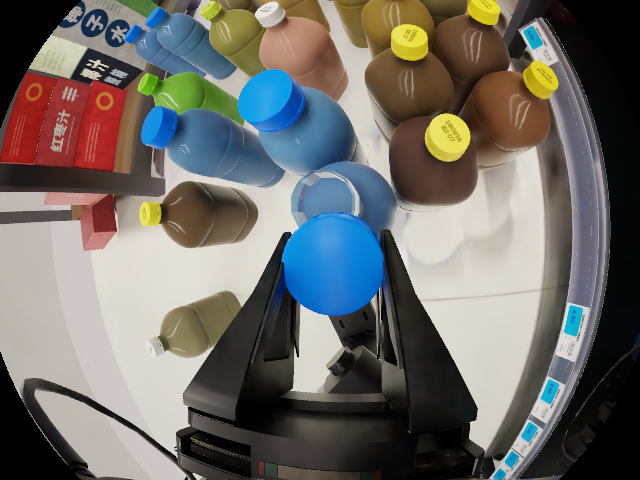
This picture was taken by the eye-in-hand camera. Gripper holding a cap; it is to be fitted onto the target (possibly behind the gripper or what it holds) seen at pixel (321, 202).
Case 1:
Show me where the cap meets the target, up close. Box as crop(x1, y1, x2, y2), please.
crop(230, 110, 480, 360)
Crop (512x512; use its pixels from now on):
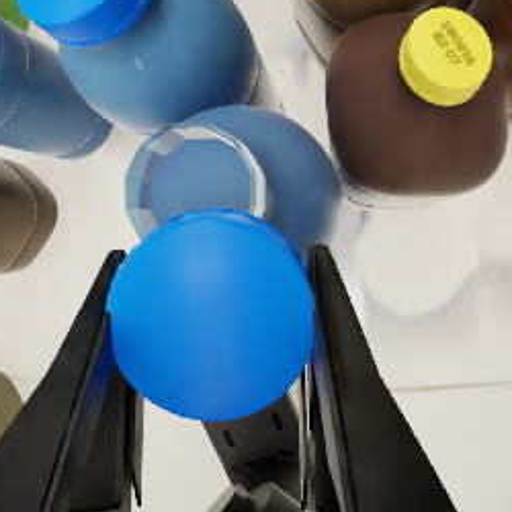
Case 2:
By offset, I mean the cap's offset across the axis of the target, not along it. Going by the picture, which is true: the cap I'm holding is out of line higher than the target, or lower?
lower
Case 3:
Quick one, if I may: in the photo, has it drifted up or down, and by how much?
Down, 27.8 mm
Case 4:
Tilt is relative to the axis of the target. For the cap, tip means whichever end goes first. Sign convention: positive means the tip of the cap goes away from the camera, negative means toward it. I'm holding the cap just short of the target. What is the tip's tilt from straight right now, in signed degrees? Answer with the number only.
10
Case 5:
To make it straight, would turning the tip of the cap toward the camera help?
Yes
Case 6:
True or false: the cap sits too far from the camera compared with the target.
False
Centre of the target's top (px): (186, 190)
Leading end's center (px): (215, 303)
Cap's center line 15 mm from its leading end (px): (210, 321)
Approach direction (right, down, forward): [0.31, -0.07, 0.95]
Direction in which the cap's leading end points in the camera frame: [0.14, -0.15, 0.98]
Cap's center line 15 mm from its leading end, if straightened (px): (196, 314)
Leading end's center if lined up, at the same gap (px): (170, 185)
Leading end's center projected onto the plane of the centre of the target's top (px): (228, 296)
